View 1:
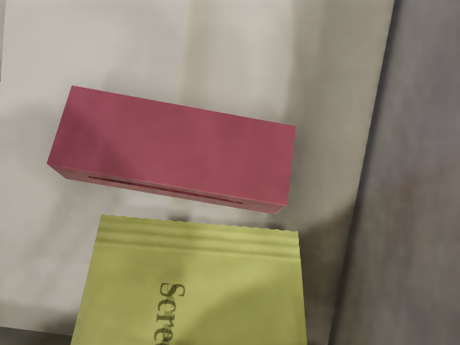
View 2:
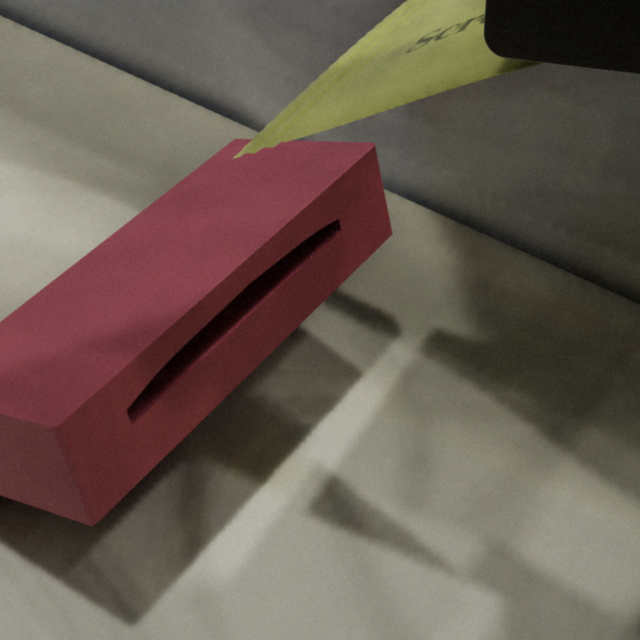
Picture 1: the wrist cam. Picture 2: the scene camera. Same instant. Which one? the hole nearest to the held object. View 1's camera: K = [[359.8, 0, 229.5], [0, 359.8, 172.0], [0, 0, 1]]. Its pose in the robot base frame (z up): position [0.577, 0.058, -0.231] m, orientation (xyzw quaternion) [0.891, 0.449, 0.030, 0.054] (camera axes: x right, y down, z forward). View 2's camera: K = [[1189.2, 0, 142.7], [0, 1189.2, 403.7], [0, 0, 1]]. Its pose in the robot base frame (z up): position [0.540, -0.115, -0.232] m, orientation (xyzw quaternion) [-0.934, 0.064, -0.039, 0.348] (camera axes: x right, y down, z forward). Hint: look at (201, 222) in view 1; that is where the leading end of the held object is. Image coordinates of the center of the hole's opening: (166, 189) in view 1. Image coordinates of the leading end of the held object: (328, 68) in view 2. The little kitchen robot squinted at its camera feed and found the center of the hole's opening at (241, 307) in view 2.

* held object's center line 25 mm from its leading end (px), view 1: (192, 312)
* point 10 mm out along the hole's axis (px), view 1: (161, 214)
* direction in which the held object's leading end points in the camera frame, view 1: [0.05, -0.88, 0.48]
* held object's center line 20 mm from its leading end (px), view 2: (445, 33)
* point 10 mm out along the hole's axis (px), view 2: (290, 314)
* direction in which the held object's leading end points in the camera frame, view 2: [-0.71, 0.05, 0.71]
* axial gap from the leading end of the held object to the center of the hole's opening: 15.6 mm
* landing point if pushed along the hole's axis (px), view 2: (247, 70)
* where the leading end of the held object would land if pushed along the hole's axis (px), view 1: (210, 171)

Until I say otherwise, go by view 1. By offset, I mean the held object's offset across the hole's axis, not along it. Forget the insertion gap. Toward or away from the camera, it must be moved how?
Away from the camera

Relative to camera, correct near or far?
Far

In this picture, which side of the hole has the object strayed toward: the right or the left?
It has strayed toward the right.

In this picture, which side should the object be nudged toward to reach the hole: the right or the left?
It should be nudged toward the left.

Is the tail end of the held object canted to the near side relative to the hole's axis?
yes

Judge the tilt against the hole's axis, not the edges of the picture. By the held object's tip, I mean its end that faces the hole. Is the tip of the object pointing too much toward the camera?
No

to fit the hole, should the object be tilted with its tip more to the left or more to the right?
right

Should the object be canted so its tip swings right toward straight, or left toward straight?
Right

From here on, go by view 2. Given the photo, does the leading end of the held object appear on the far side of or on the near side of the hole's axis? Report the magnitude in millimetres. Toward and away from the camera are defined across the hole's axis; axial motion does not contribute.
near side, 3.3 mm
